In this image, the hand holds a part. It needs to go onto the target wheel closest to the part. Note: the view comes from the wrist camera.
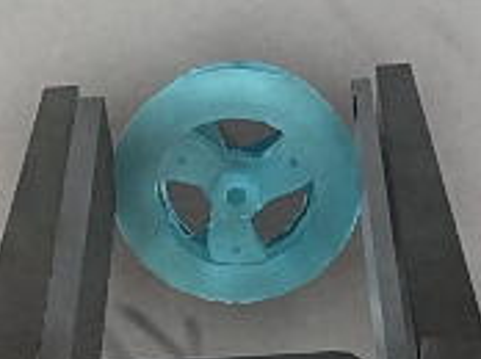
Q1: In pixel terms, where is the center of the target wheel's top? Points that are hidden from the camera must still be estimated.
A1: [237, 181]
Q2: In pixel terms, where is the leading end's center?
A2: [236, 178]
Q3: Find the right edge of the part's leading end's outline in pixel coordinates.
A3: [358, 178]
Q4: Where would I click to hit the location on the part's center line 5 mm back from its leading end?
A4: [235, 196]
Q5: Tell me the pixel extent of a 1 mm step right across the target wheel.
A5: 7.8
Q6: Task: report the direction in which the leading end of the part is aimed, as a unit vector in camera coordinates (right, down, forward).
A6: [0.00, -0.29, 0.96]
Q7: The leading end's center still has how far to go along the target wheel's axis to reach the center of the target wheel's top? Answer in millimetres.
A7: Hard to tell from nearly end-on: probably 0 to 9 mm. A look from the side would help.
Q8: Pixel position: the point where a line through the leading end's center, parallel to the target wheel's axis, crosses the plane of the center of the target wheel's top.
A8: [237, 177]
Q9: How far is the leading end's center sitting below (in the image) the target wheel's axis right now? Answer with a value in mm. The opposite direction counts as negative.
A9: -0.5
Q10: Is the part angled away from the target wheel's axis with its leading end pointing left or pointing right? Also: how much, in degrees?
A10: 0 degrees
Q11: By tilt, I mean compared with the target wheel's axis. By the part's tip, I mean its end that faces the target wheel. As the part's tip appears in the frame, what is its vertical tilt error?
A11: Tip tilted up
